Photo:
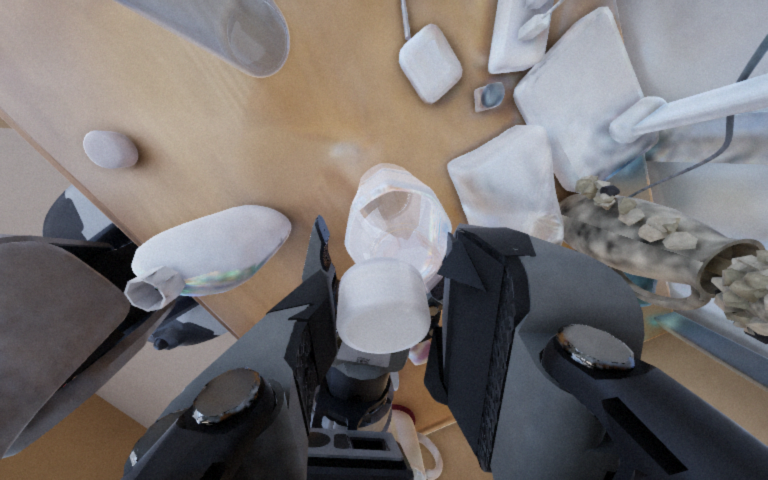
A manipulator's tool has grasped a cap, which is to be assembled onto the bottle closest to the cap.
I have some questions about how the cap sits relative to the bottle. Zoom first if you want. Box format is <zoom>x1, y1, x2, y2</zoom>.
<zoom>280, 160, 510, 390</zoom>
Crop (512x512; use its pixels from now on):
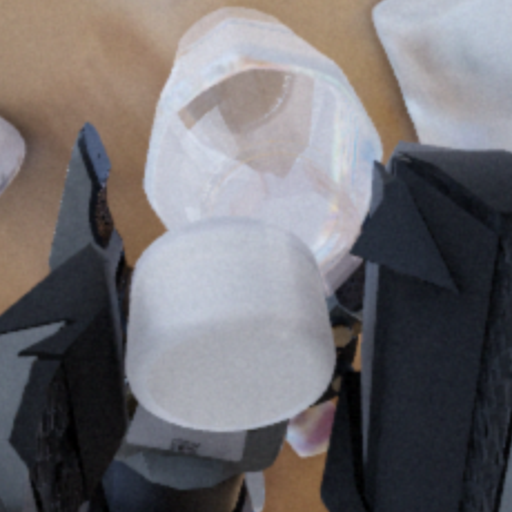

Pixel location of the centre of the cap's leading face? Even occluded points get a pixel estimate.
[226, 284]

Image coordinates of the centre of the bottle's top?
[298, 247]

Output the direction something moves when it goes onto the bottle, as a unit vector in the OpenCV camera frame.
[-0.04, -0.35, 0.94]

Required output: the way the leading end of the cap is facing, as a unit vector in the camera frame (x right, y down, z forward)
[-0.05, -0.61, 0.79]

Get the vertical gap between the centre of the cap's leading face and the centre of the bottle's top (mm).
11 mm

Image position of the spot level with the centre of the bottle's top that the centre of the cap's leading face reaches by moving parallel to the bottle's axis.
[224, 252]

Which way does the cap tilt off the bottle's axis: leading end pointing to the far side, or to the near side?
Near side

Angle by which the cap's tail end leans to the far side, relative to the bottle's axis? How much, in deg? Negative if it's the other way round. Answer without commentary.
17

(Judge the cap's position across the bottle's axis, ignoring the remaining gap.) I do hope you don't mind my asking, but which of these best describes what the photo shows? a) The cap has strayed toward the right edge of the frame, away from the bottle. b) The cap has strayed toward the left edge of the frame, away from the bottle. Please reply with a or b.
b

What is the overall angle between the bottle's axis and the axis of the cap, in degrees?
17 degrees
